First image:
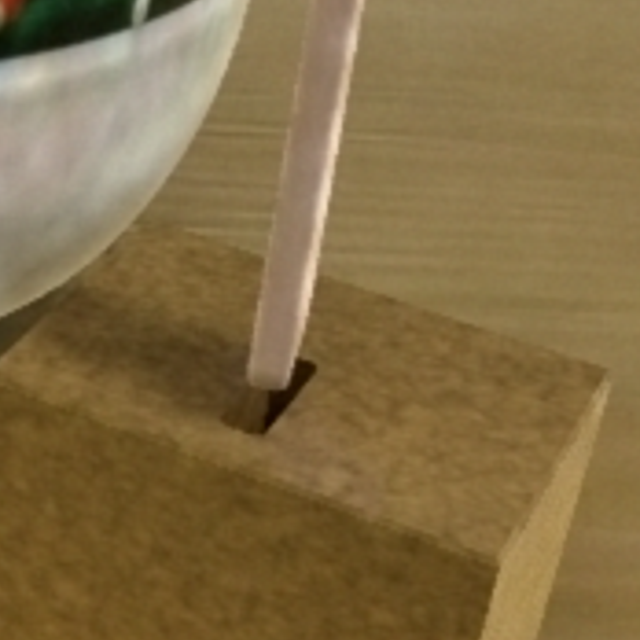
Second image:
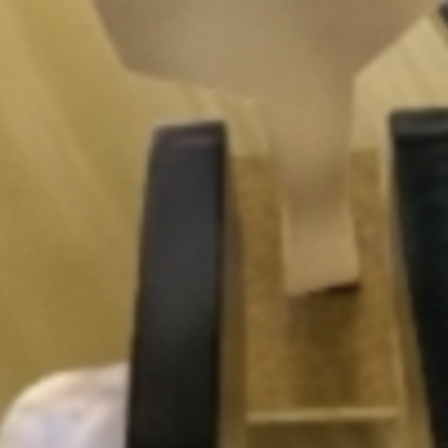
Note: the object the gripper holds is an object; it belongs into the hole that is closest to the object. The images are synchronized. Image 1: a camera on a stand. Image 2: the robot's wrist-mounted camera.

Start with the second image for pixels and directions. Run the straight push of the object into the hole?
No. Turn the object 13 degrees clockwise, as seen from its tail end. Then guide it straight in.
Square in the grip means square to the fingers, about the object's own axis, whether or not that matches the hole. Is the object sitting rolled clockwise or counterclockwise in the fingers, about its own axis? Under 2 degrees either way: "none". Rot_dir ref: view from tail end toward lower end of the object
Counterclockwise
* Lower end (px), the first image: (274,364)
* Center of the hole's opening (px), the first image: (270,393)
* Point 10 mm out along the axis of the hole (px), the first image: (291,281)
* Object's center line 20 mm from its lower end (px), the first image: (315,129)
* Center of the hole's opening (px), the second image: (322,281)
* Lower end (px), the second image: (322,279)
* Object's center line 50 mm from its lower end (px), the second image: (316,216)
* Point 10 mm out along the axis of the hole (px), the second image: (320,271)
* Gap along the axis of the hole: 0.003 m
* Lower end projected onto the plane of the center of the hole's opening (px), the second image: (323,282)
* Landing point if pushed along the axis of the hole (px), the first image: (268,393)
